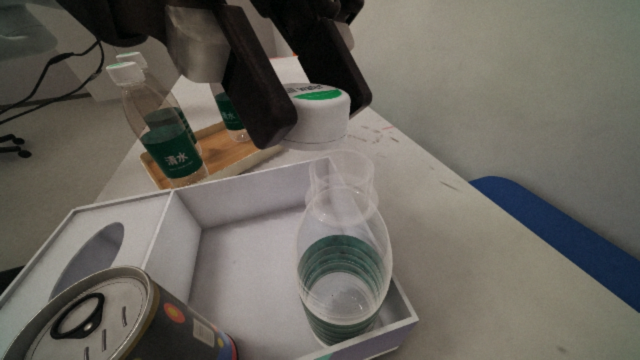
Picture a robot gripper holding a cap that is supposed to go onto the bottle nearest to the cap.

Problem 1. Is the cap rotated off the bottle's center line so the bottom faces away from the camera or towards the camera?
Towards
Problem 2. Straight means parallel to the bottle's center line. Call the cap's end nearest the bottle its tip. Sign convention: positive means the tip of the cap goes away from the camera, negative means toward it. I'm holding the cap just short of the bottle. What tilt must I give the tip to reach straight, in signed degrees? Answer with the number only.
6
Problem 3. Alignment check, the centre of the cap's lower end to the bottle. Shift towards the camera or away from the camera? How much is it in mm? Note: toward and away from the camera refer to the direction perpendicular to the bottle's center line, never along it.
Towards, 13 mm
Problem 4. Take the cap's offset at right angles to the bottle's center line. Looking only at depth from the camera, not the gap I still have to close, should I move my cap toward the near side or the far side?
Toward the near side.
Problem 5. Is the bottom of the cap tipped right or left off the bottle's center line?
Left
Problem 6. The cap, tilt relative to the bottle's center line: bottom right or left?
Left
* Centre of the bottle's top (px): (341, 166)
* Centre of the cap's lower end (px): (307, 132)
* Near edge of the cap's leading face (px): (306, 151)
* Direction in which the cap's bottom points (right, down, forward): [-0.07, 0.81, 0.58]
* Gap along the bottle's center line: 8 mm
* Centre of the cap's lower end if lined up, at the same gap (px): (341, 148)
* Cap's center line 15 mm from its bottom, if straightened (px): (303, 96)
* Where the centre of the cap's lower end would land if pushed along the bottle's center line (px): (309, 149)
